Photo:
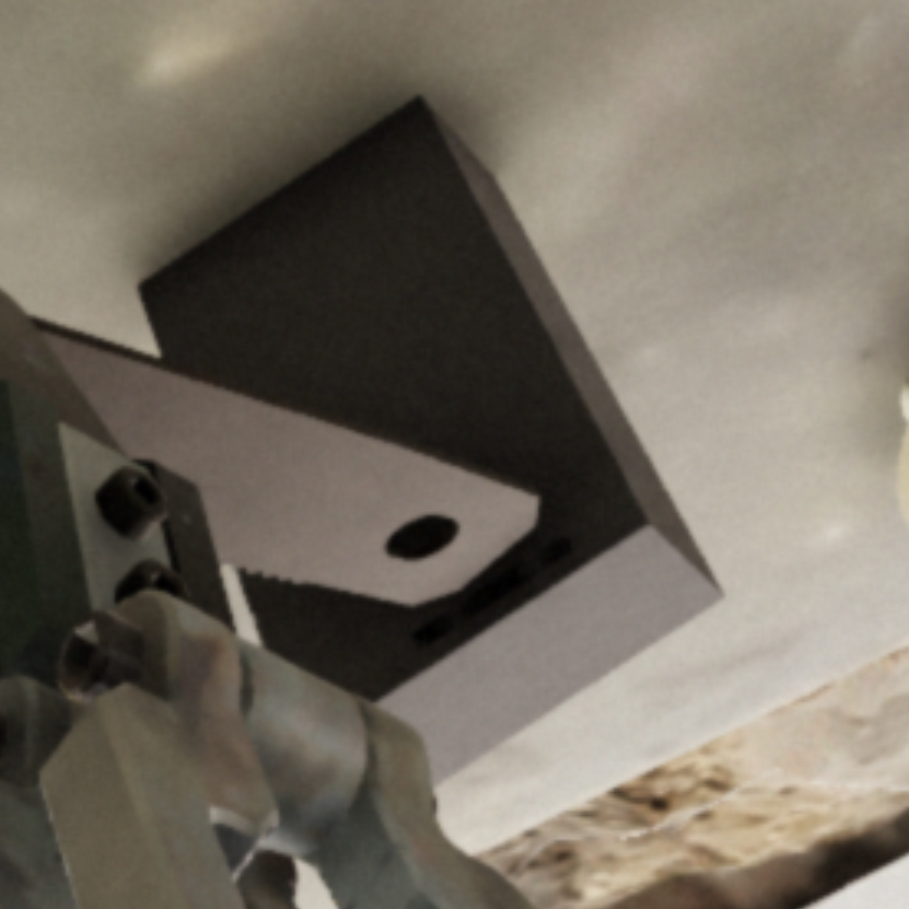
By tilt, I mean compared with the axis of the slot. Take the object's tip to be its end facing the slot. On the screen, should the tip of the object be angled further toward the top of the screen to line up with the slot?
No
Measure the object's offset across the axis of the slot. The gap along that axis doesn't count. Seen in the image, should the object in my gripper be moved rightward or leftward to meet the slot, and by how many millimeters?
Leftward, 2.6 mm
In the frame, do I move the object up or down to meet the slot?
down
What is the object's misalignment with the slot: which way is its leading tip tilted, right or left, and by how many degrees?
Right, 10 degrees
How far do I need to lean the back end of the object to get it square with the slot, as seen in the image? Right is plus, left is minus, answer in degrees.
10°
